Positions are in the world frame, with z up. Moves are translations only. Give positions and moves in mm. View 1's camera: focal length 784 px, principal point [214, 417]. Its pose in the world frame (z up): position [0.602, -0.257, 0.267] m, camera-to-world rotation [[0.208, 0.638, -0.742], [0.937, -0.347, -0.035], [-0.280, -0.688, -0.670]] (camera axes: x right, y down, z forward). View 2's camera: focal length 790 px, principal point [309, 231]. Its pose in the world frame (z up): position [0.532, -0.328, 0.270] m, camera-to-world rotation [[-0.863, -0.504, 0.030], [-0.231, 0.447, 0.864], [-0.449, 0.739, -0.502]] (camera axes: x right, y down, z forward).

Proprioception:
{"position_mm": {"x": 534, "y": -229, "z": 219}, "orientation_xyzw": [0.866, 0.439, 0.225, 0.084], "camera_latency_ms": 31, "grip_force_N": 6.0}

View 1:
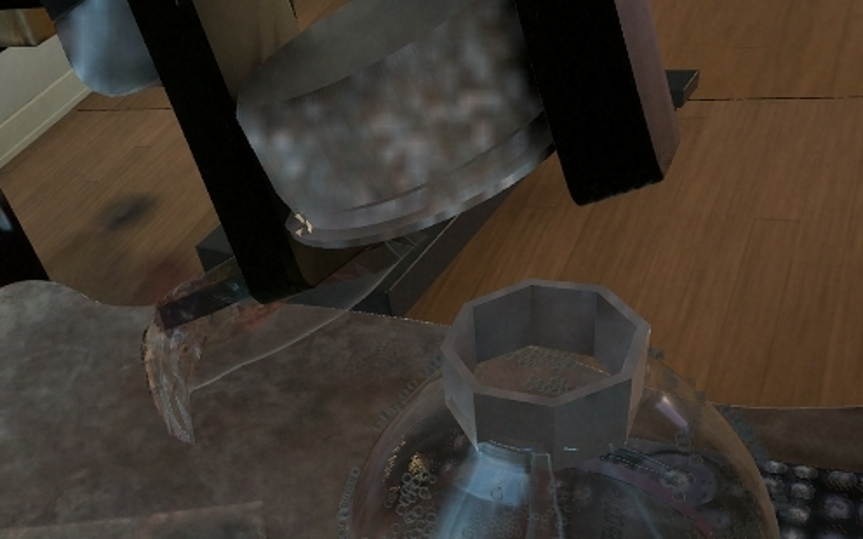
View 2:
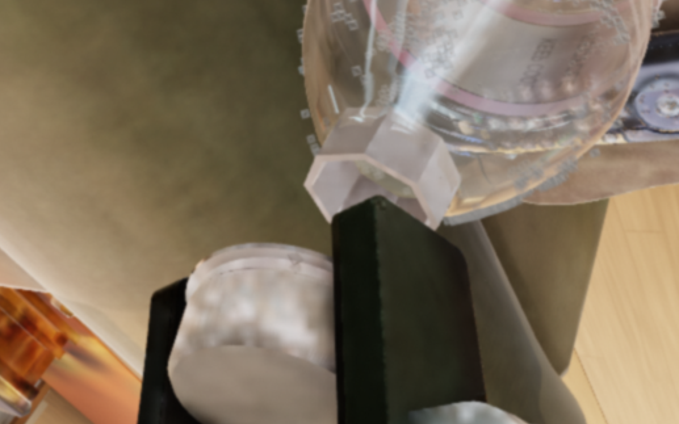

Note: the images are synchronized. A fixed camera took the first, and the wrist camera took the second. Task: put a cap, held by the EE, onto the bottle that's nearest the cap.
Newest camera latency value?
31 ms
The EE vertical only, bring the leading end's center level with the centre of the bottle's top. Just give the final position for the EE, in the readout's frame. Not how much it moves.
{"x": 534, "y": -229, "z": 188}
